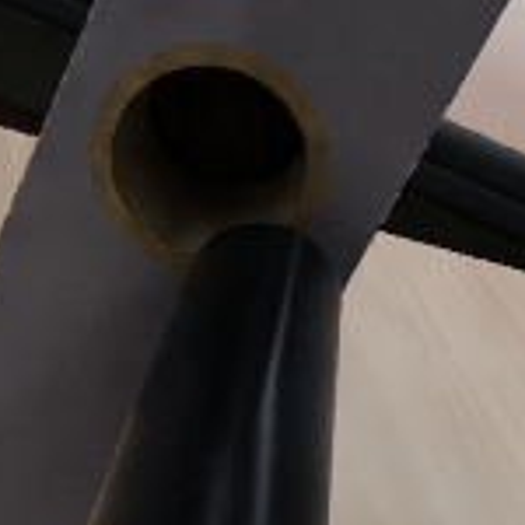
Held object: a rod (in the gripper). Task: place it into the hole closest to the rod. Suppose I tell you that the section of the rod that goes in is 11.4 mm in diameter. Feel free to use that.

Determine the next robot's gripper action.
Move the rod 6.4 mm to the left and 6.6 mm toward the viewer. Then slide it straight in.
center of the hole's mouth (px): (208, 163)
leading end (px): (263, 290)
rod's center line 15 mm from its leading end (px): (240, 392)
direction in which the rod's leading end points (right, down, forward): [0.10, -0.41, 0.91]
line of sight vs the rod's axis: 25°
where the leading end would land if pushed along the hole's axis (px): (267, 268)
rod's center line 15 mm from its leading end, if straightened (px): (243, 390)
